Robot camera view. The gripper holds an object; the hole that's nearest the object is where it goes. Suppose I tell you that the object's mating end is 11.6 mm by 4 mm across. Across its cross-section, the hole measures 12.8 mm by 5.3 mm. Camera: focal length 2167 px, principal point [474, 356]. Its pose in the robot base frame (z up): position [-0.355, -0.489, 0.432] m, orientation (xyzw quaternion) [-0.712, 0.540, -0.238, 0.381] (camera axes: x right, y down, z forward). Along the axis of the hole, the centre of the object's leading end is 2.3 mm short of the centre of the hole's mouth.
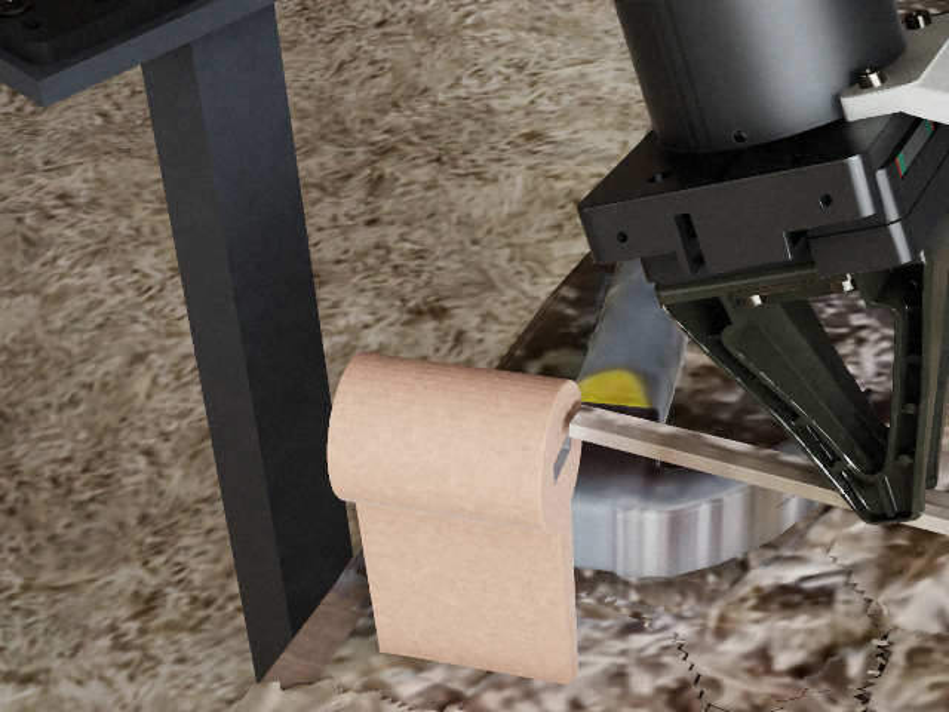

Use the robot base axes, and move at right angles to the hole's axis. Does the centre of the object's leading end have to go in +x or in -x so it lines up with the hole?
-x

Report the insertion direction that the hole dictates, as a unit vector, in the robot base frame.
[0.00, 1.00, 0.00]

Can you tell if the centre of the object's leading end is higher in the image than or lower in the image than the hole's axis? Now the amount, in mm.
Higher, 9.2 mm

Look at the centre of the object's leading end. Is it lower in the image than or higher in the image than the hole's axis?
Higher

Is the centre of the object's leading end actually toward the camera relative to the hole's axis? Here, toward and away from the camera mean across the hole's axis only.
Yes

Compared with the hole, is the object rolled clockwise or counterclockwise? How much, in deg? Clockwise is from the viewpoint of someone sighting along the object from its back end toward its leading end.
Clockwise, 12°

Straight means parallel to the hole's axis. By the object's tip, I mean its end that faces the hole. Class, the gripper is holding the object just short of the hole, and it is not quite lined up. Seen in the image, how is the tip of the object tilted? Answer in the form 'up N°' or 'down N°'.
up 6°

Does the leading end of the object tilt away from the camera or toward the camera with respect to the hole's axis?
Away

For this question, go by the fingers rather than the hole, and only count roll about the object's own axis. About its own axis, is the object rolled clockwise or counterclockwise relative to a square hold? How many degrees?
Clockwise, 1°

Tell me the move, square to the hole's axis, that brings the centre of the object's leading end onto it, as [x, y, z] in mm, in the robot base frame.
[-3.7, 0.0, -8.9]

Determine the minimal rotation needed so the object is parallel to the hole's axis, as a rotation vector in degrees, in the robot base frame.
[-2, 0, 6]
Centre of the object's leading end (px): [574, 420]
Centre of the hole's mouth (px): [562, 456]
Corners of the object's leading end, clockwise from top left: [582, 403], [581, 418], [565, 436], [566, 422]
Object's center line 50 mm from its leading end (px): [770, 469]
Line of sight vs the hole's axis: 76°
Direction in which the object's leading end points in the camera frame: [-0.91, -0.22, 0.34]
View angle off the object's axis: 73°
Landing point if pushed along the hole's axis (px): [564, 418]
